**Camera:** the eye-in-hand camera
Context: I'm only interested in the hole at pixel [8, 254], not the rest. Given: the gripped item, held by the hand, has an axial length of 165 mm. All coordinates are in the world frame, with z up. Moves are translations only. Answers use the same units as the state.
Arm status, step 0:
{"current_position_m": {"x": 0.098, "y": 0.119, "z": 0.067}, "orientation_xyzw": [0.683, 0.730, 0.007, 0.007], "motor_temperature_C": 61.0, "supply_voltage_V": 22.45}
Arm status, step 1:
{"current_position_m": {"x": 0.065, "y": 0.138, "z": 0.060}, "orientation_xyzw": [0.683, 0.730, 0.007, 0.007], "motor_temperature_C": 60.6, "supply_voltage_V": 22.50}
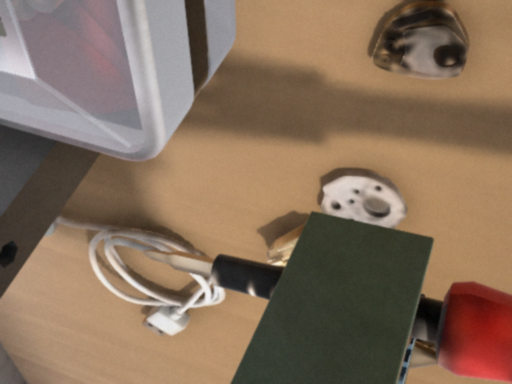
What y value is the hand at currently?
0.138 m

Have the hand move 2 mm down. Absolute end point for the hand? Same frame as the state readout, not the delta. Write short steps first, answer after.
Now at {"x": 0.065, "y": 0.138, "z": 0.060}
Move by {"x": 0.000, "y": 0.000, "z": -0.002}
x: 0.065 + 0.000 = 0.065
y: 0.138 + 0.000 = 0.138
z: 0.060 - 0.002 = 0.058
So: {"x": 0.065, "y": 0.138, "z": 0.058}
